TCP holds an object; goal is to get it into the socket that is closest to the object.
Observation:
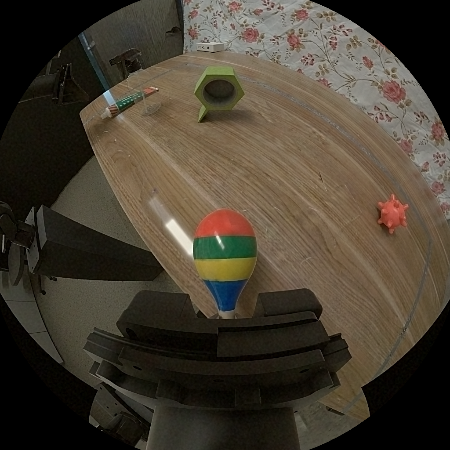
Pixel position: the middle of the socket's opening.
(219,93)
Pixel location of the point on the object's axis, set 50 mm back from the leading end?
(225,264)
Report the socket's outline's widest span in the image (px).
33 px
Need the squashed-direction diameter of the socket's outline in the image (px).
26 px
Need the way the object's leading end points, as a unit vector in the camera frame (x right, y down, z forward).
[-0.03, -0.98, 0.18]
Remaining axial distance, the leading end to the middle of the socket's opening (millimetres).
Hard to tell from this far: probably 205 to 239 mm. A closer look would help.
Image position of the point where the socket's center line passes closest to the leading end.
(220,211)
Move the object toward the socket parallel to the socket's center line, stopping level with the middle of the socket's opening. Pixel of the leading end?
(221,91)
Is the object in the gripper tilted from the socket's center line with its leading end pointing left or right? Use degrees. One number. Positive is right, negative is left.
-0.1
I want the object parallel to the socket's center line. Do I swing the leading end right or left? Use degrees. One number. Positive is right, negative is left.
0.1
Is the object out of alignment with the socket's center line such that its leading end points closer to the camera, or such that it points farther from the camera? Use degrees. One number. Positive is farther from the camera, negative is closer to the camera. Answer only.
-7.2
